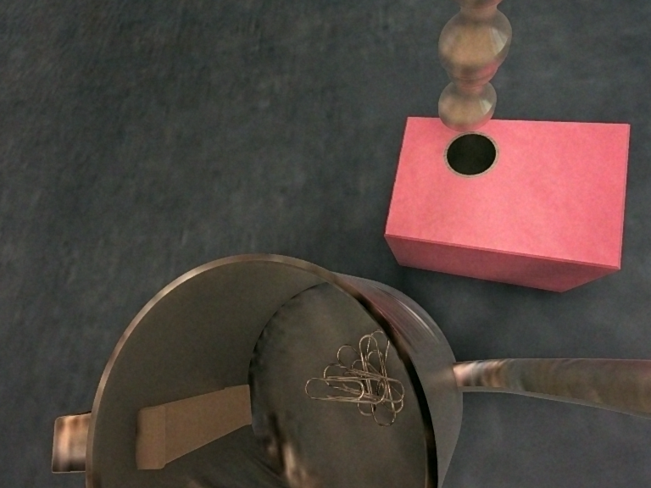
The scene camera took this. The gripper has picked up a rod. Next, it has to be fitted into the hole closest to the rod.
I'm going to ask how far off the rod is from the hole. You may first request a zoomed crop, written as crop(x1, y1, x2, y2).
crop(360, 0, 590, 230)
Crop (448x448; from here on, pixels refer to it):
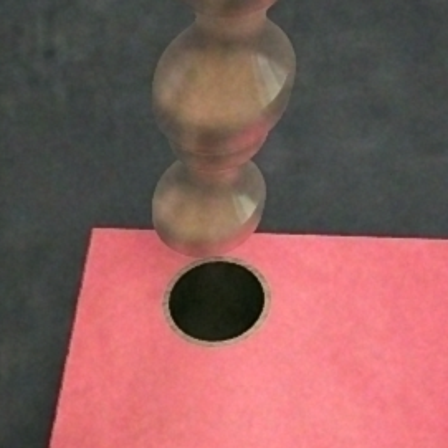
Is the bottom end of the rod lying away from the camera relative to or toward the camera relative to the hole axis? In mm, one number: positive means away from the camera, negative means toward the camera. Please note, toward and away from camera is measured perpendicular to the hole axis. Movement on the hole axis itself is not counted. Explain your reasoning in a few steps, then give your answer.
Leading end at (205,216), hole at (215,301)
Gap along the axis ≈ 21.3 mm
Pushed straight in, it lands at (194,309)
Its miss has a component of 9.2 px toward the camera
Scale that way ≈ 6.88 px/mm
Offset = 9.2 / 6.88 = 1.3 mm
So: -1.3
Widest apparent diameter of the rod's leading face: 110 px
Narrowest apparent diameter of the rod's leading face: 88 px
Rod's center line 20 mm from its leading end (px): (226,68)
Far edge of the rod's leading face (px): (212,172)
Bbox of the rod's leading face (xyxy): [152, 172, 261, 262]
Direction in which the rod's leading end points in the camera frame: [0.27, 0.26, 0.93]
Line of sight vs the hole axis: 27°
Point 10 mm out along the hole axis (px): (222,261)
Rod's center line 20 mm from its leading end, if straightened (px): (222,71)
